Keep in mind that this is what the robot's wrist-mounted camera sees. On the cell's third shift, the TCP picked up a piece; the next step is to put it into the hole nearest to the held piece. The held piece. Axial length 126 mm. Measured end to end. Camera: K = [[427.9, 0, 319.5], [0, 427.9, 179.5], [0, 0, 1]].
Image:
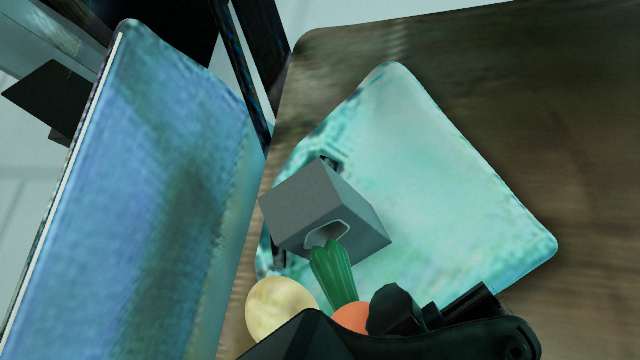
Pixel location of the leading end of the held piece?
(323, 248)
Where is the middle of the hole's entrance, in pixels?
(326, 235)
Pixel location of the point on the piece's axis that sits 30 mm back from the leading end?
(349, 306)
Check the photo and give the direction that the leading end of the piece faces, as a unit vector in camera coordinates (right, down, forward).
[-0.33, -0.67, 0.67]
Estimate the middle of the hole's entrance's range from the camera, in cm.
19.6 cm
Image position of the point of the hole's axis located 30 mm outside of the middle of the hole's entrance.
(353, 294)
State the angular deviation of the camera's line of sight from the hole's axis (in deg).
65°
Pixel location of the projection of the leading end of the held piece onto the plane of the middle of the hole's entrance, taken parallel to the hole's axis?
(319, 238)
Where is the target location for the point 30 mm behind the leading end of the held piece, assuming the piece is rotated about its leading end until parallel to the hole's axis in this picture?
(351, 310)
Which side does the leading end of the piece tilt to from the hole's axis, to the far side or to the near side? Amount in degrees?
Far side, 10°
